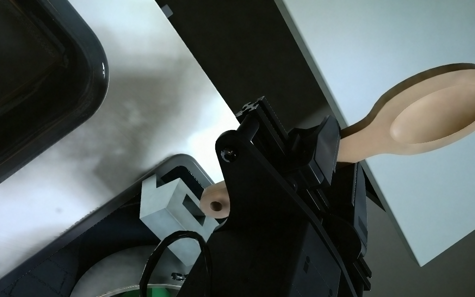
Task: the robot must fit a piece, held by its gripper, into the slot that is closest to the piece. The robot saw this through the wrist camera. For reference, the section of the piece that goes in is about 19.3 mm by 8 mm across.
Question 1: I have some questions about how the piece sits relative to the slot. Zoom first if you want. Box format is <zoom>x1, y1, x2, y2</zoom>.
<zoom>140, 160, 240, 260</zoom>
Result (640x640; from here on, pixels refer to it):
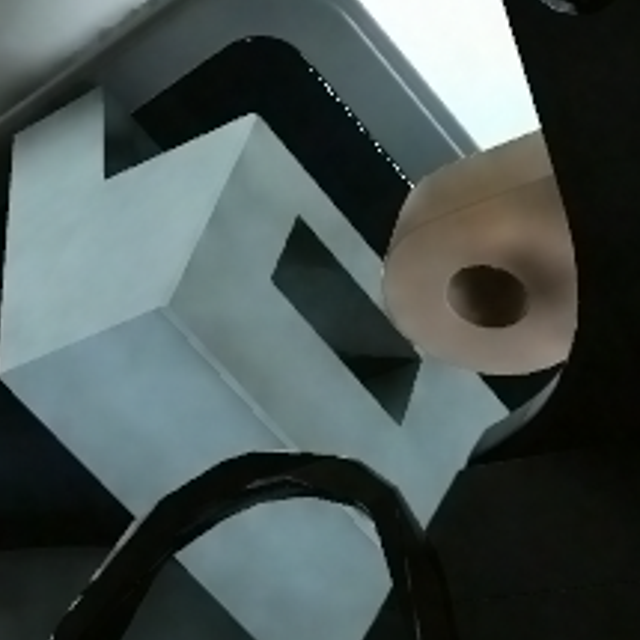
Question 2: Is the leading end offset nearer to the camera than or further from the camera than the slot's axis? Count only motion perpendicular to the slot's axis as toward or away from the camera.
Nearer
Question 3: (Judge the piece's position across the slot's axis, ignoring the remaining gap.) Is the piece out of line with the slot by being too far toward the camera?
Yes
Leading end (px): (410, 302)
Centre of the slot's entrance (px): (349, 320)
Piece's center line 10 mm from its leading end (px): (498, 265)
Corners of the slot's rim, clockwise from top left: (298, 213), (422, 358), (400, 428), (269, 279)
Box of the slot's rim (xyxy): [269, 213, 422, 428]
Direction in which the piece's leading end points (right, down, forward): [-0.83, 0.40, 0.39]
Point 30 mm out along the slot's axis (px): (613, 216)
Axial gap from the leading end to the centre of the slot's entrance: 8.5 mm
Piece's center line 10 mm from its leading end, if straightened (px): (499, 267)
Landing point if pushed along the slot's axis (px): (339, 330)
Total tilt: 1°
